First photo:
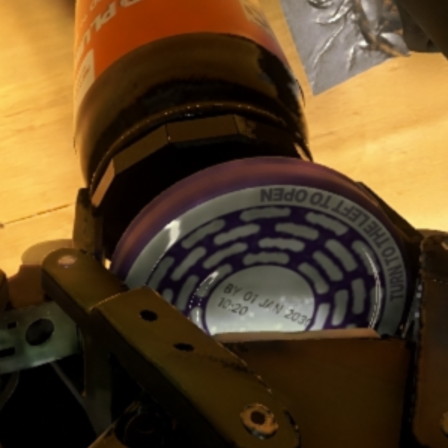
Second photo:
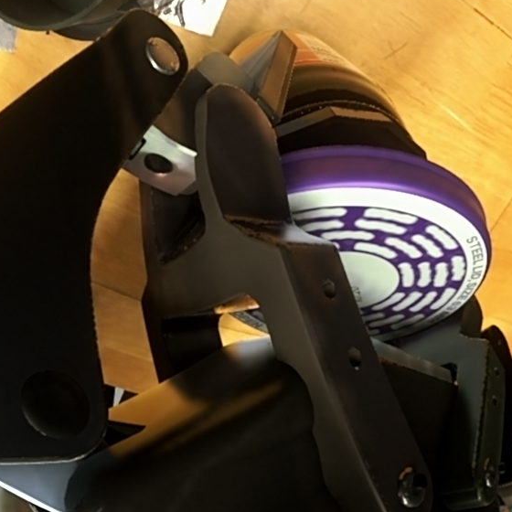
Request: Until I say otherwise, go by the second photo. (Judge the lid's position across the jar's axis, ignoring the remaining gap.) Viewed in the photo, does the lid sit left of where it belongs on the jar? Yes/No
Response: Yes
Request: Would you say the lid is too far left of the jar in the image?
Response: Yes
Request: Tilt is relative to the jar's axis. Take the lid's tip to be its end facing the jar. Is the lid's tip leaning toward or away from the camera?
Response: It's leaning toward the camera.
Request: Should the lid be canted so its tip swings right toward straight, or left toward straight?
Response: Left
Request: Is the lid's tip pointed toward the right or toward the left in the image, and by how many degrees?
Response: Toward the right, 17.8°
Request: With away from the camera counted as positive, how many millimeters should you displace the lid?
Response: 5.2 mm
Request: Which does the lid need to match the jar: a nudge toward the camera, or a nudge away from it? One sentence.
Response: It needs a nudge away from the camera.
